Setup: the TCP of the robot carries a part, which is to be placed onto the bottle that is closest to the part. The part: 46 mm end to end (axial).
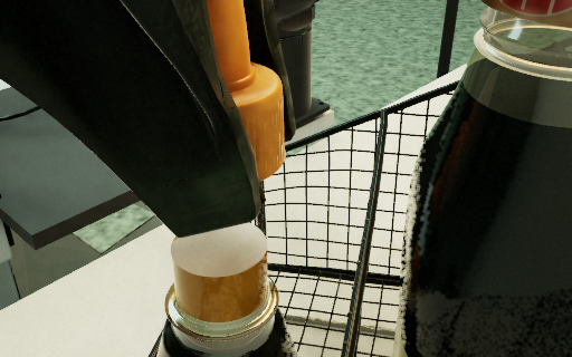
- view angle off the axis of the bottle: 52°
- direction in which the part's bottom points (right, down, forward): [0.00, 0.85, 0.52]
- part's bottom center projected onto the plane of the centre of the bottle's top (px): [225, 243]
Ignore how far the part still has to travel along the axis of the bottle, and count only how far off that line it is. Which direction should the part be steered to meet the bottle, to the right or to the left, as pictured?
It should be steered to the left.
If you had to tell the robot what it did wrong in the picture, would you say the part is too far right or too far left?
I'd say it's too far right.
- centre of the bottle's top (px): [219, 245]
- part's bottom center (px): [220, 156]
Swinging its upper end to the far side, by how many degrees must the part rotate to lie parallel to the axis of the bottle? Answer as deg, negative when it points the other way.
-1
